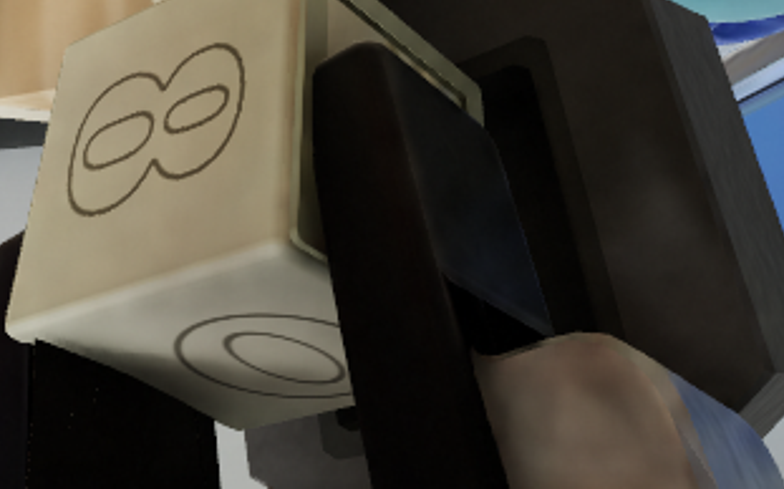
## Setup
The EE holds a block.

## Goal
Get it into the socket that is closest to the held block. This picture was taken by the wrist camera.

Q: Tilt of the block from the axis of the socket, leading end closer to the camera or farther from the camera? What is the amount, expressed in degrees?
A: 0°

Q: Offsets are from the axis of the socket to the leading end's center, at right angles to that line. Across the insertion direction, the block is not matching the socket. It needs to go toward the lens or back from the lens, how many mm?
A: Back from the lens, 2.0 mm.

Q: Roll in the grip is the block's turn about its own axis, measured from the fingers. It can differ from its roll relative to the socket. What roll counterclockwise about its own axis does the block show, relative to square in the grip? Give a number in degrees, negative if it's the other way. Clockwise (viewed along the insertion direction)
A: -10

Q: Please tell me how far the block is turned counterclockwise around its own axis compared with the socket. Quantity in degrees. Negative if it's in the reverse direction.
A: 1

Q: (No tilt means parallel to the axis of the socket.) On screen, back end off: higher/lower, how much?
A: Higher, 19°

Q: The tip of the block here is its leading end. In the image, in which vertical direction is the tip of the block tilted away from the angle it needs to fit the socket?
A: Down

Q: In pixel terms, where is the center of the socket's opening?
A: (431, 248)

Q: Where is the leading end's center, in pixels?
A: (361, 255)

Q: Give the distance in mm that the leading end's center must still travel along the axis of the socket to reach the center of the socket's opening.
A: 15.3 mm

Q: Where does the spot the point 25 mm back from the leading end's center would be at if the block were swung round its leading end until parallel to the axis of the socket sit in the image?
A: (176, 247)

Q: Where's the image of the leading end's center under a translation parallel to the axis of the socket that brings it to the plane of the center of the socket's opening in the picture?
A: (447, 259)
